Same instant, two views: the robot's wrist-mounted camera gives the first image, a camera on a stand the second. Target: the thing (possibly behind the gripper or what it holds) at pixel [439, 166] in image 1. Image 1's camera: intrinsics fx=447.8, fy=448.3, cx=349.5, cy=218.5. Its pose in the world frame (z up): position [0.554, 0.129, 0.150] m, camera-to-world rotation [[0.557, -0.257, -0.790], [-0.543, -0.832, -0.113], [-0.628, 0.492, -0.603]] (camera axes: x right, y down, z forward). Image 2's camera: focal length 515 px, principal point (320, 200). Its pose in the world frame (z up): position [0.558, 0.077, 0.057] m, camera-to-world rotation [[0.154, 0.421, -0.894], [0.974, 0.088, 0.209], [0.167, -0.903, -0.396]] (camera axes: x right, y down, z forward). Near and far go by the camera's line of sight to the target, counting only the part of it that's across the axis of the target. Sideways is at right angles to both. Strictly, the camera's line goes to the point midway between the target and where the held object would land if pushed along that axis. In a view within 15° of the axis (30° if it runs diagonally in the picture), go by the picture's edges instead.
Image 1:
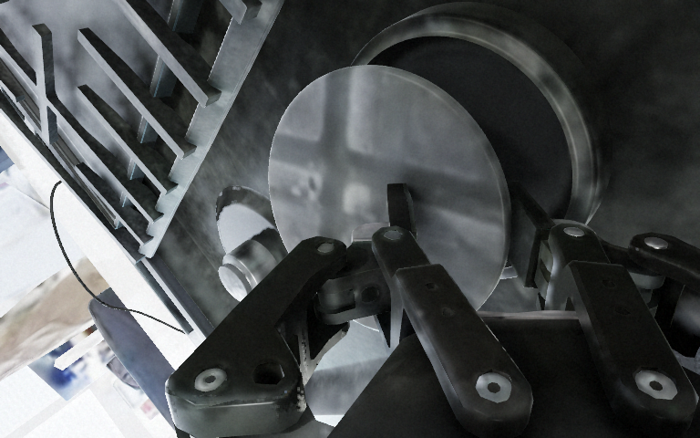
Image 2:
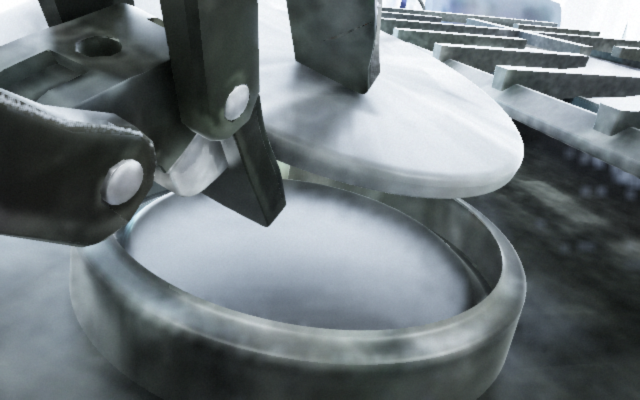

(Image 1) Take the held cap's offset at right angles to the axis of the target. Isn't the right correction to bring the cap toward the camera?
Yes
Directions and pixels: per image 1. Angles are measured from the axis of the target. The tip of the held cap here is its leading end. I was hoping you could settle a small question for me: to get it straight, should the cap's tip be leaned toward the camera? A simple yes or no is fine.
Yes
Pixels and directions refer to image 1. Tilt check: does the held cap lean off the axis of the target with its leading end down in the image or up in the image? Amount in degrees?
Down, 6 deg
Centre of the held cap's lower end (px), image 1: (374, 208)
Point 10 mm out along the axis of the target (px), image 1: (427, 176)
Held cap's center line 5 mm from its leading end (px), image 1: (367, 212)
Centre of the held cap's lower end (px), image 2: (328, 79)
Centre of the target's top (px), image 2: (308, 207)
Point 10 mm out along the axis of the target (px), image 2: (313, 175)
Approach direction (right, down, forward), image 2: [-0.17, 0.90, 0.40]
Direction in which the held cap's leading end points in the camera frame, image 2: [-0.32, 0.79, 0.52]
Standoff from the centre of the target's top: 34.7 mm
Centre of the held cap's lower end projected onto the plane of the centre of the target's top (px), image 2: (308, 192)
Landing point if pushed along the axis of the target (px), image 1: (419, 172)
